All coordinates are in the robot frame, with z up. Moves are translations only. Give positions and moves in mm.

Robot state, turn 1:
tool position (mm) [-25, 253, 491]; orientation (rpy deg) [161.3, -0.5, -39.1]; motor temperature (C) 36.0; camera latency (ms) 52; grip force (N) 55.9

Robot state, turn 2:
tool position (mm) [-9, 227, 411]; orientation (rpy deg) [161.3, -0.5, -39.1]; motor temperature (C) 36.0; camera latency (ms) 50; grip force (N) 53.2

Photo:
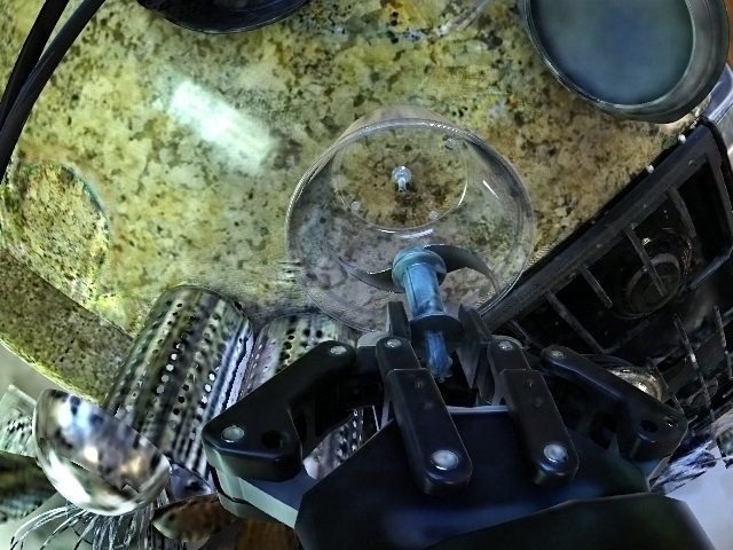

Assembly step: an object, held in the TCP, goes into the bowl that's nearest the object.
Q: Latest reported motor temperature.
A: 36.0 C
